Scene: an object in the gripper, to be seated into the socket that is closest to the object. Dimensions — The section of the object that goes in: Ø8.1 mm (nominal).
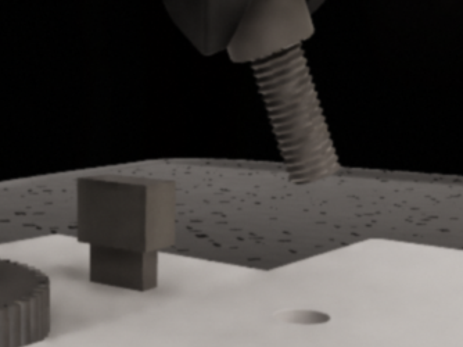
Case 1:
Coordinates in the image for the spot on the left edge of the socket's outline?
x=273, y=314
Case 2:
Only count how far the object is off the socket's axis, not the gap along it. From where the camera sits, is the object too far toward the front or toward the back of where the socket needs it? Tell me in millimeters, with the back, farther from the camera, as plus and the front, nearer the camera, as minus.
-1.3 mm
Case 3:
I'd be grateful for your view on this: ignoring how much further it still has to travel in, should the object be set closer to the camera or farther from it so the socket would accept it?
farther
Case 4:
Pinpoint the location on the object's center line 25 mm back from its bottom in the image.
x=262, y=15
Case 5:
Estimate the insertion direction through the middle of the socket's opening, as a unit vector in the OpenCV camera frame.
[-0.03, 0.98, 0.21]
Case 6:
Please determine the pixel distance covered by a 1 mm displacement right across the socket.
6.2
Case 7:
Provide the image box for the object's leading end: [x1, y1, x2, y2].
[289, 163, 340, 185]
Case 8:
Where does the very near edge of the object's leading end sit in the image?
x=316, y=181
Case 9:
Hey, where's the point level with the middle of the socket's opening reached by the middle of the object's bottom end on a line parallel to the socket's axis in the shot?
x=307, y=318
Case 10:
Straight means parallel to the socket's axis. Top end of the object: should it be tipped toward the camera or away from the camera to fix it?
away
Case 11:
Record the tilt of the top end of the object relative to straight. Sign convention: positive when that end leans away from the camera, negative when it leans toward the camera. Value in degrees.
-10°
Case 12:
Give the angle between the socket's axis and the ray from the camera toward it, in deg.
75°
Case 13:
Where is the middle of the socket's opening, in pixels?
x=301, y=315
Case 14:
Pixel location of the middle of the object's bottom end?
x=314, y=174
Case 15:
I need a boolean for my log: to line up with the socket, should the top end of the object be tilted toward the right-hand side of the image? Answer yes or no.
yes
